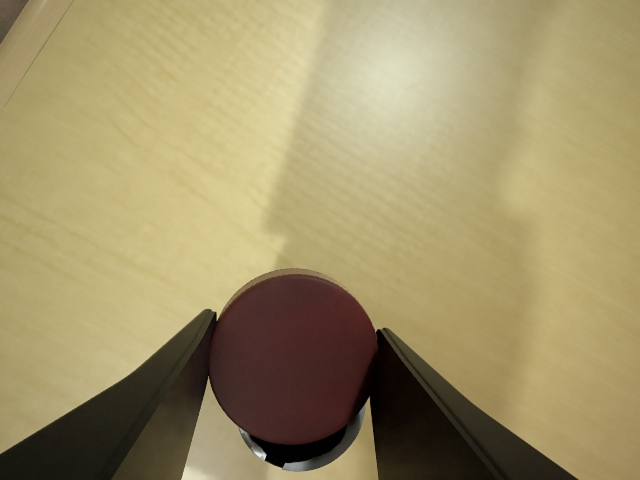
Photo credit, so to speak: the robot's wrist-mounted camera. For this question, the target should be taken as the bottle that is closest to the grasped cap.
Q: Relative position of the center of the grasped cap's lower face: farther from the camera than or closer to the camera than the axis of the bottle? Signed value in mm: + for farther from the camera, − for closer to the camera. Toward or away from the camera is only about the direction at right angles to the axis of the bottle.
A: -18.0
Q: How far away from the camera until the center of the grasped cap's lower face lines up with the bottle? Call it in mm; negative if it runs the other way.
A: +18.0
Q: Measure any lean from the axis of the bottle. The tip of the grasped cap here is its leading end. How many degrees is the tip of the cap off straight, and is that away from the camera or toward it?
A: 3.9°, toward the camera
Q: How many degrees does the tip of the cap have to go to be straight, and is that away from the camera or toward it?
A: 3.9°, away from the camera
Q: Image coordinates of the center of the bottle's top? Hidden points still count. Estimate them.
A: (301, 405)
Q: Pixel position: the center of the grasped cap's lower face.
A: (293, 347)
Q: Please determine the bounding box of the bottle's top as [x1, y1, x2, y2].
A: [234, 339, 366, 472]
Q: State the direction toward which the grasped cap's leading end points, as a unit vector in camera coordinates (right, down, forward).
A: [-0.11, -0.03, 0.99]
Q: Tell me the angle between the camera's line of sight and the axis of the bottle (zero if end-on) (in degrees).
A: 19.5
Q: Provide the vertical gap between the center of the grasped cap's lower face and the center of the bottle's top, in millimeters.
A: 8.3
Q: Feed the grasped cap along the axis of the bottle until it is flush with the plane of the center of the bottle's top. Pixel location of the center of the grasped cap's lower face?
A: (292, 340)
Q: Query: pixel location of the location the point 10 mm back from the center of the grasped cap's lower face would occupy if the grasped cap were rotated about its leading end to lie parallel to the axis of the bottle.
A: (294, 356)
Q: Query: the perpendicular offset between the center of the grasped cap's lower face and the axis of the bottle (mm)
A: 18.0
